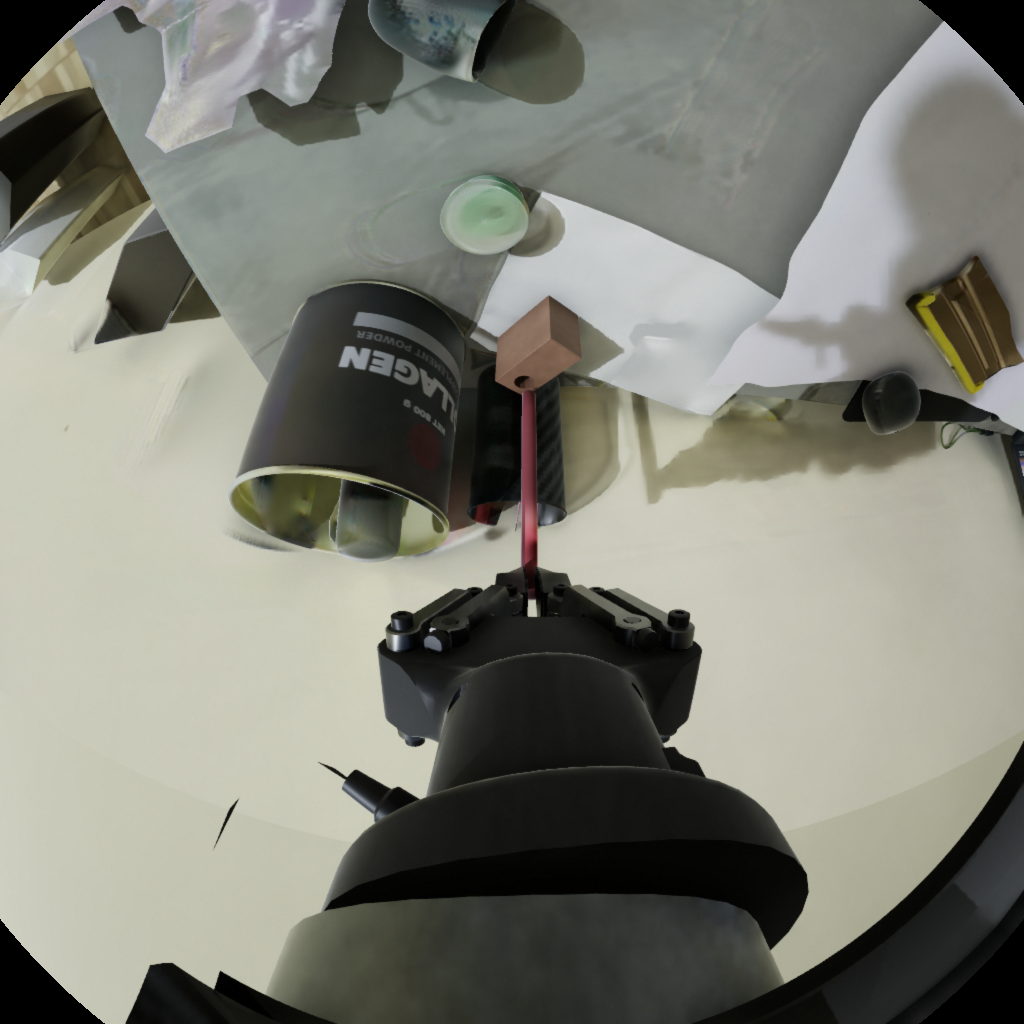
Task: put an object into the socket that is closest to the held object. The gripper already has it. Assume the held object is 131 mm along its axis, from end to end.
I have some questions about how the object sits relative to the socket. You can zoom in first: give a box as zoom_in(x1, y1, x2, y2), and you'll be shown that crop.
zoom_in(480, 320, 580, 420)
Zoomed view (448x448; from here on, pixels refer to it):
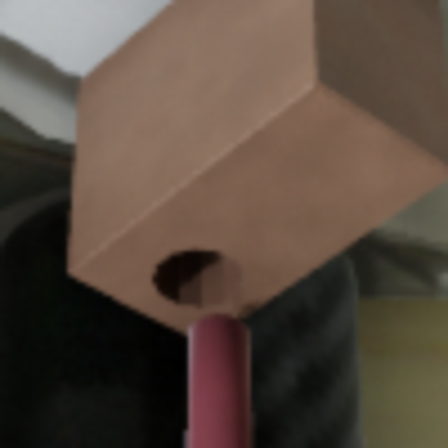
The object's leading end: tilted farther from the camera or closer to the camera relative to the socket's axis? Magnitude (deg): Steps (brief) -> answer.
If it were straight, the object would be seen about 52° from end-on
It's seen about 51° from end-on
Its rear end leans 52 - 51 = 1° closer to the camera, so its leading end points farther from the camera
So: 1° farther
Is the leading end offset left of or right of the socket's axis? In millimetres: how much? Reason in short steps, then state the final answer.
Leading end at (218, 328), socket at (198, 278)
Gap along the axis ≈ 6.7 mm
Pushed straight in, it lands at (219, 292)
Its miss has a component of 20.3 px right
Scale that way ≈ 7.0 px/mm
Offset = 20.3 / 7.0 = 2.9 mm
So: 2.9 mm right
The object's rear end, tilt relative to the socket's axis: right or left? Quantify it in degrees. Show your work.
Leading end at (218, 328)
10 mm back along its center line: (219, 384)
If it were straight, that would be at (218, 384)
The difference has a component of 0.8 px right
At about 7.2 px/mm, that's 0.8 / 7.2 = 0.1 mm
Its rear end leans asin(0.1 / 10) = 1° that way, so its leading end points left
So: 1° right
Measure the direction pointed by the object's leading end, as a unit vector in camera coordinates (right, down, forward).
[0.01, -0.91, 0.41]
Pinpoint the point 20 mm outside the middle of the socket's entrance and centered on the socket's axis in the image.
(197, 390)
